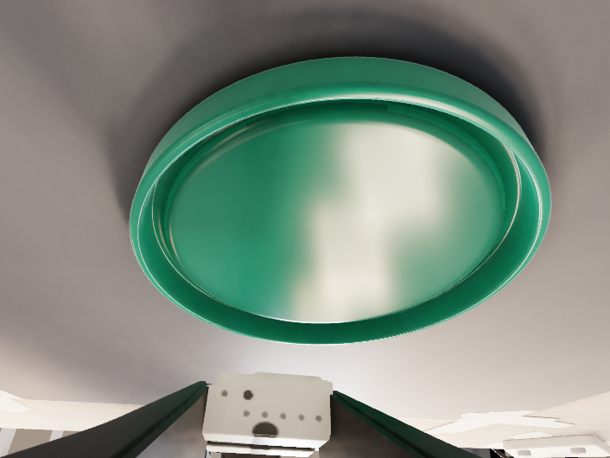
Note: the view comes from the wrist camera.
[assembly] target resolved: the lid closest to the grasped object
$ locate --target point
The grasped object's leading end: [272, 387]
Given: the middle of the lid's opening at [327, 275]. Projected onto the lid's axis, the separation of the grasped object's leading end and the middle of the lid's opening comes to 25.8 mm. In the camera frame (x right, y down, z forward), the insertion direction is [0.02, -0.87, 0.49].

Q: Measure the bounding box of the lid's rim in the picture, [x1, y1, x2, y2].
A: [139, 102, 537, 343]
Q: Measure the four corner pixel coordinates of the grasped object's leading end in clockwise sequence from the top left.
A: [219, 365], [332, 374], [312, 403], [222, 397]
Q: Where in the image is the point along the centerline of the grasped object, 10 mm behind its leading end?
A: [269, 432]
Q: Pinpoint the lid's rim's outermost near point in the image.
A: [348, 100]
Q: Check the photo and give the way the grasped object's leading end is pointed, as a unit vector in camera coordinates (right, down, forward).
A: [0.04, -0.85, 0.52]
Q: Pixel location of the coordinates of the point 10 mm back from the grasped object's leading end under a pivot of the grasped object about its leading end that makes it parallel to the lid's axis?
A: [270, 433]
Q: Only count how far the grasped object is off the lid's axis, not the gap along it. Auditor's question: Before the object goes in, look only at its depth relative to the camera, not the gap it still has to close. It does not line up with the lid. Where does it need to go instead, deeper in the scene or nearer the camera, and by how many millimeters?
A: Nearer the camera, 7.2 mm
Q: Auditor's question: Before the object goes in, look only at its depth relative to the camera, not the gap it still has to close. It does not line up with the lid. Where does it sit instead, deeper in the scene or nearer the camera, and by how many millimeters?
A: Deeper in the scene, 7.2 mm
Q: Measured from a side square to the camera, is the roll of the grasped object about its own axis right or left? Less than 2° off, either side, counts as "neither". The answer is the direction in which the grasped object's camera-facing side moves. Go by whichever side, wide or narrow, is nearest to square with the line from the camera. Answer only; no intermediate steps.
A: Right
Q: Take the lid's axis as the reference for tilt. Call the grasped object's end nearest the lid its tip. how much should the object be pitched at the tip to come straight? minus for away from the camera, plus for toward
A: +2°
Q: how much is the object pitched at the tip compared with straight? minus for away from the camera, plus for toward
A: -2°
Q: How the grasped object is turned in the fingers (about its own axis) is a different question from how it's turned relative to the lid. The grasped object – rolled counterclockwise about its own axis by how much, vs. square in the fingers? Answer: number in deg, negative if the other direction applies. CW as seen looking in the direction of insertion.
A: 0
